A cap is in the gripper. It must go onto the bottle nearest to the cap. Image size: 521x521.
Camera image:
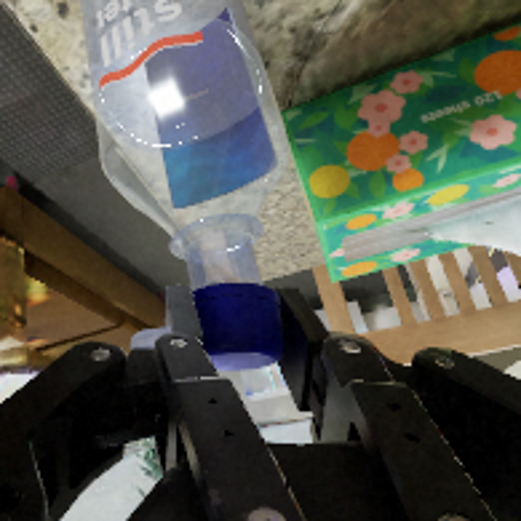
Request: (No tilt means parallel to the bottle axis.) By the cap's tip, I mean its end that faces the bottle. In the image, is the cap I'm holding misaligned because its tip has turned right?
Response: Yes
